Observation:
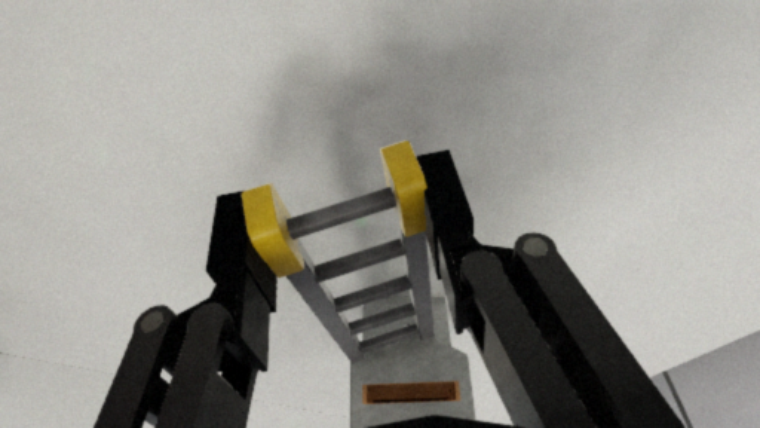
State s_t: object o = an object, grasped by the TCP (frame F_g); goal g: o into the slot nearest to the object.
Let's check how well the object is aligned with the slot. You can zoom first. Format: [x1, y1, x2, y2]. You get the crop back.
[220, 178, 470, 428]
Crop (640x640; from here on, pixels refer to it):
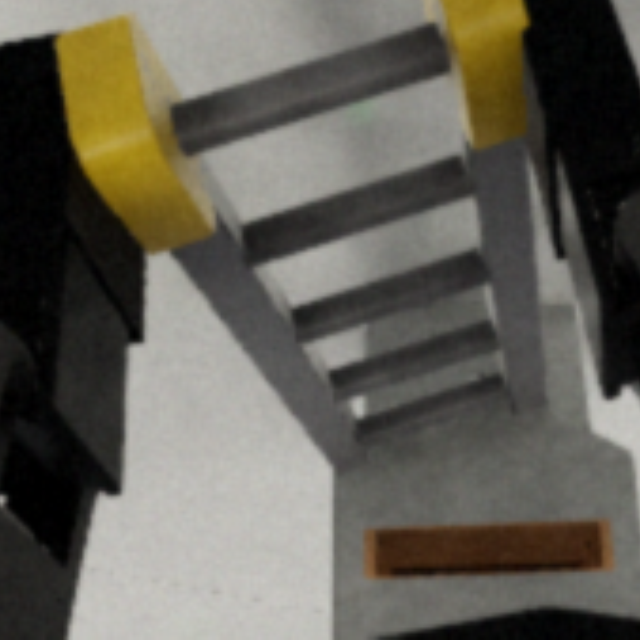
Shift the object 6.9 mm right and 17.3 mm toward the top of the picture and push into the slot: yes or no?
No. That move goes the wrong way. Swing the object's tail end 4° right, pivoting on its leading end. Twist it 15° clockwise, as seen from its tail end. Move the object 6.9 mm right and 17.3 mm toward the bottom of the picture. Then guide it straight in.
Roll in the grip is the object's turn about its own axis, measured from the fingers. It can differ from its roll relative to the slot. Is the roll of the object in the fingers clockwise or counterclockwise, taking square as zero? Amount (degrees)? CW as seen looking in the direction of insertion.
8° counterclockwise
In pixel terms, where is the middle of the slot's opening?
[488, 549]
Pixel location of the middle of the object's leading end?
[442, 433]
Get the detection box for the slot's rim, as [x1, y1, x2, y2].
[374, 521, 604, 576]
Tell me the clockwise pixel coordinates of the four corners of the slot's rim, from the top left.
[374, 530], [599, 521], [604, 568], [375, 576]
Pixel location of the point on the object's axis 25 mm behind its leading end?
[425, 388]
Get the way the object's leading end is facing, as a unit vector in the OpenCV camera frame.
[0.12, 0.51, 0.85]
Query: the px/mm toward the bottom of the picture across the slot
6.7
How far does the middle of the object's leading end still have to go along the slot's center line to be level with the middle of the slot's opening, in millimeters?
Unclear when looking along the axis: probably 0 to 19 mm. A look from the side would help.
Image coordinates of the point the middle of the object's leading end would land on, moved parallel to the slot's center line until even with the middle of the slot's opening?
[443, 439]
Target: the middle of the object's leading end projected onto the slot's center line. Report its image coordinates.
[488, 544]
